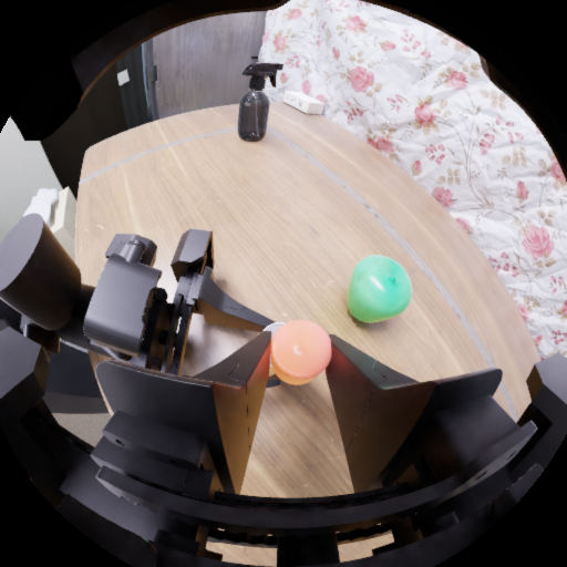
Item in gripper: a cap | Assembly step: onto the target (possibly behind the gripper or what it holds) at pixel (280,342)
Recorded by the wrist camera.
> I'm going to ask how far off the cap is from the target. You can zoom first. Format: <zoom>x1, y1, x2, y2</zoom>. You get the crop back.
<zoom>220, 280, 370, 430</zoom>
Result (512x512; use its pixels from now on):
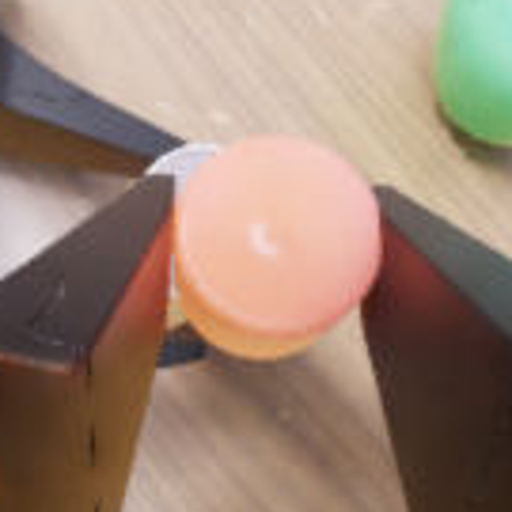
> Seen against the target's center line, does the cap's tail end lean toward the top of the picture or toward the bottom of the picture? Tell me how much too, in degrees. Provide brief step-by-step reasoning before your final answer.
Leading end at [262, 272]
20 mm back along its center line: [276, 240]
If it were straight, that would be at [296, 249]
The difference has a component of 8.9 px toward the top of the picture
At about 7.42 px/mm, that's 8.9 / 7.42 = 1.2 mm
Its tail end leans asin(1.2 / 20) = 3° that way, so its leading end points toward the bottom of the picture
So: 3° up
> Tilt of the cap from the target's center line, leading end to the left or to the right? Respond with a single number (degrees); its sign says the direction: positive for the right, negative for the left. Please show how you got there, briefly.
Leading end at [262, 272]
20 mm back along its center line: [276, 240]
If it were straight, that would be at [296, 249]
The difference has a component of 19.7 px to the left
At about 7.42 px/mm, that's 19.7 / 7.42 = 2.7 mm
Its tail end leans asin(2.7 / 20) = 8° that way, so its leading end points to the right
So: 8
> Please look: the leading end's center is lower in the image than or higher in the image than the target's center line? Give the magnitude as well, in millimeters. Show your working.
Leading end at [262, 272], target at [206, 212]
Gap along the axis ≈ 10.1 mm
Pushed straight on, it lands at [249, 281]
Its miss has a component of 68.3 px toward the bottom of the picture
Scale that way ≈ 5.74 px/mm
Offset = 68.3 / 5.74 = 11.9 mm
So: 11.9 mm lower
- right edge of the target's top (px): [277, 214]
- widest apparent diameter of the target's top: 145 px
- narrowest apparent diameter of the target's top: 135 px
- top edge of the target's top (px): [207, 143]
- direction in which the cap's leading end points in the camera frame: [-0.03, 0.53, 0.85]
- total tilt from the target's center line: 8°
